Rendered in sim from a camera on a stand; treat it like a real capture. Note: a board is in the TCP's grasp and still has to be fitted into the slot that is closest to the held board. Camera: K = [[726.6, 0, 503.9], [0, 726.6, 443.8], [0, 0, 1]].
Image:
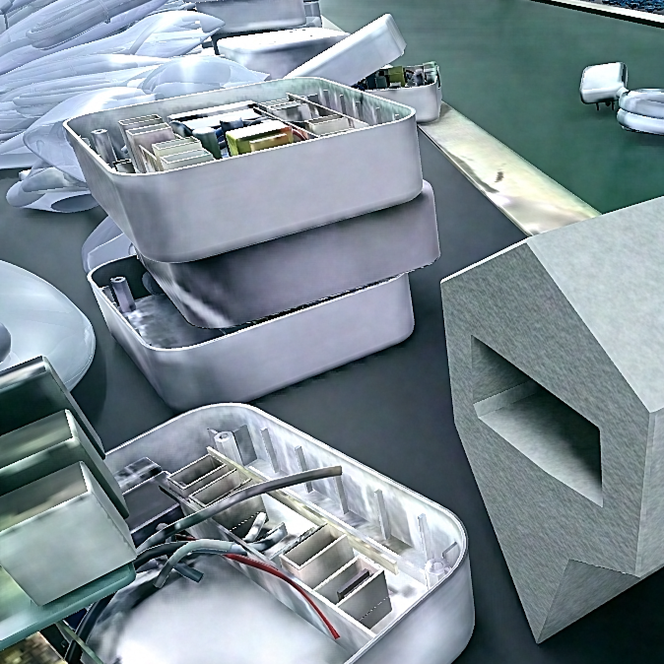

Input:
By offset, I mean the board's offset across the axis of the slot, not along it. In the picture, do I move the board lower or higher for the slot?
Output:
Move it lower in the picture.
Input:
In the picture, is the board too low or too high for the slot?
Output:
It's too high in the picture.
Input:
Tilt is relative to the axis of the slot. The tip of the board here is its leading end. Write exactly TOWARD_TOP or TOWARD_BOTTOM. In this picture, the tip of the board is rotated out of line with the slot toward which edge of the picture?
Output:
TOWARD_TOP
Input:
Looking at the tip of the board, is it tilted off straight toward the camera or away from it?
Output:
Toward
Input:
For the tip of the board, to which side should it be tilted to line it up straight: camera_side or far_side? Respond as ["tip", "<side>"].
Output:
["tip", "far_side"]
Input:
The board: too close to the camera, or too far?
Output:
Too close
